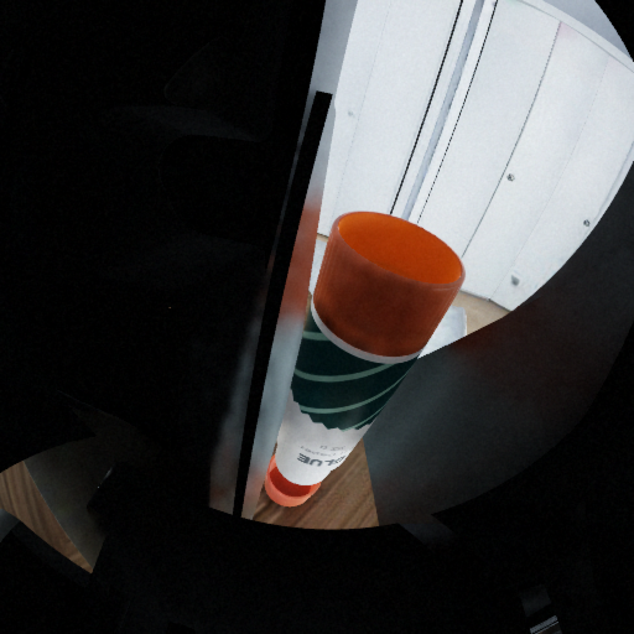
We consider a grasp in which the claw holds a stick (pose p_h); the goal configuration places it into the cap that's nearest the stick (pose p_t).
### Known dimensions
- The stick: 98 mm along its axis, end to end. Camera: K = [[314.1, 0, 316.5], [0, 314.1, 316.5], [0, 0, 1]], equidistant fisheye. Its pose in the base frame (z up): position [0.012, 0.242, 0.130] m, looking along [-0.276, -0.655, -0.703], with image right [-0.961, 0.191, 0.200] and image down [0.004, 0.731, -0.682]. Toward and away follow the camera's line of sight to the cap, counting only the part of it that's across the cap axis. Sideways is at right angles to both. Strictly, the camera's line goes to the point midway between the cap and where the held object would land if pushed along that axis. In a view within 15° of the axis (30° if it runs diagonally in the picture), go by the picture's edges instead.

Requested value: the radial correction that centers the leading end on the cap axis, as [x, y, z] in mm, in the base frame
[0.4, -0.2, 0.0]

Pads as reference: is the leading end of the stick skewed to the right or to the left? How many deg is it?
0°

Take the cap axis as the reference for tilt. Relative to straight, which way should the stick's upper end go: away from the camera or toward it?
Its upper end should go toward the camera.

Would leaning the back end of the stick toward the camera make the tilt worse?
No

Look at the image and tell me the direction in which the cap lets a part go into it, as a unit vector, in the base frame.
[0.00, 0.00, -1.00]

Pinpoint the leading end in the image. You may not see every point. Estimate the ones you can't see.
(304, 458)

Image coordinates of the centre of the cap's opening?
(294, 472)

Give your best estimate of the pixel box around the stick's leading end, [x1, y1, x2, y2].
[275, 433, 332, 485]

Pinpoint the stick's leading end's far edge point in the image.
(315, 436)

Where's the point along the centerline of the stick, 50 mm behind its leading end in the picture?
(336, 392)

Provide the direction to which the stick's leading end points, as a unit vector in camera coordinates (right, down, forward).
[-0.21, 0.73, 0.65]

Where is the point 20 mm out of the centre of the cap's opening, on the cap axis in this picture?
(301, 460)

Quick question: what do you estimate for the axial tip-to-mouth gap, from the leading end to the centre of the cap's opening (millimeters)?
23.6 mm

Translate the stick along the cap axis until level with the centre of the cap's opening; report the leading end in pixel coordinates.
(295, 473)

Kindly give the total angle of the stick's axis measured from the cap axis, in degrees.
4°
